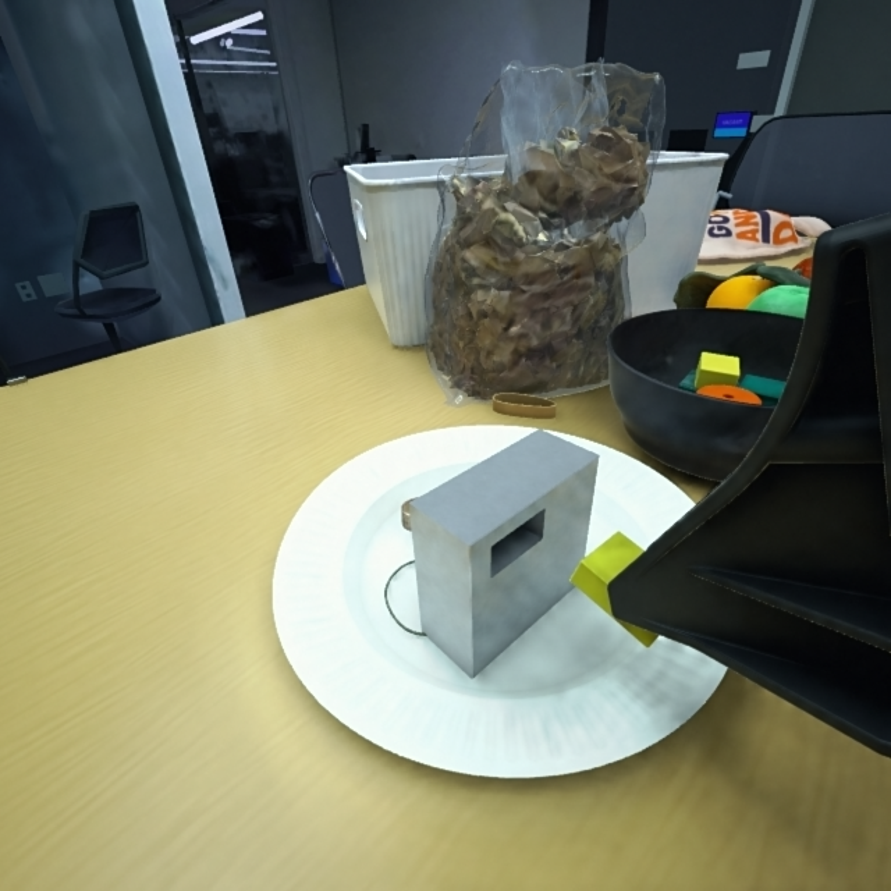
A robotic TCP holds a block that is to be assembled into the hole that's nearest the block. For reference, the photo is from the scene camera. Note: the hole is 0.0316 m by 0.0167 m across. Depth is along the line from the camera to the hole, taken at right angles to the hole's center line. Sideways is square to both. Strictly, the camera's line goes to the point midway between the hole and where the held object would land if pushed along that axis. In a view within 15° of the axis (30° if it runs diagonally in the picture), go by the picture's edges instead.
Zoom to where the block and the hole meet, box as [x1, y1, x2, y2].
[470, 400, 660, 590]
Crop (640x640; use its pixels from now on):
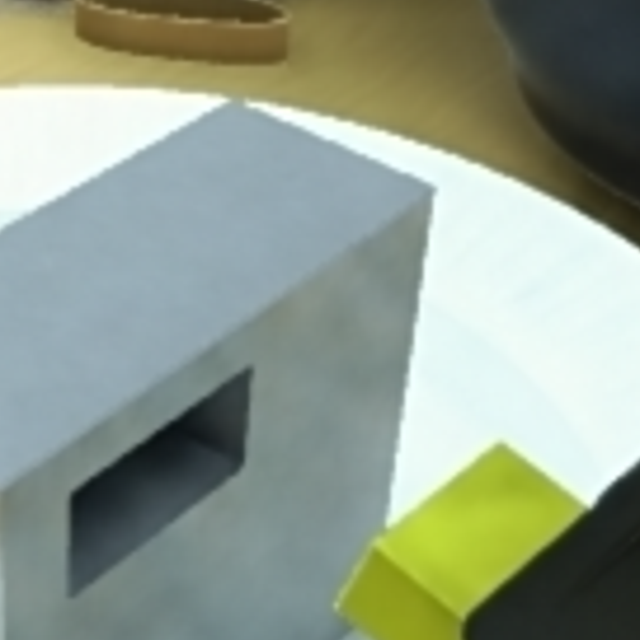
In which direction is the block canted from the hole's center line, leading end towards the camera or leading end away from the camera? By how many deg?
towards, 11°
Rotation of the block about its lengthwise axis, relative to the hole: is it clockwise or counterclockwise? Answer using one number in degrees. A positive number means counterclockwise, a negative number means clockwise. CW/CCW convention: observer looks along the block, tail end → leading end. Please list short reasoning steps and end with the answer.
Across its leading end, its midline runs from (397, 553) to (439, 484)
Matched to the hole, that would run from (401, 550) to (435, 487)
So it's rolled about 7° clockwise
Final answer: -7
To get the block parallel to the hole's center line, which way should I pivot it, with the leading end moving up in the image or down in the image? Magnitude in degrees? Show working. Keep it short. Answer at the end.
Leading end at (418, 519)
10 mm back along its center line: (496, 583)
If it were straight, that would be at (501, 568)
The difference has a component of 15.1 px down in the image
At about 9.65 px/mm, that's 15.1 / 9.65 = 1.6 mm
Its tail end leans asin(1.6 / 10) = 9° that way, so its leading end points up in the image
Final answer: down, 9°
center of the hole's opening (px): (162, 479)
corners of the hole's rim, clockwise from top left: (68, 493), (253, 362), (244, 467), (67, 602)
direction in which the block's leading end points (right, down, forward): [-0.67, -0.56, 0.49]
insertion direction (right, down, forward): [-0.67, -0.37, 0.64]
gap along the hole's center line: 27.4 mm
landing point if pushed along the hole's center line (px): (216, 401)
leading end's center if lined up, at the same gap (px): (361, 606)
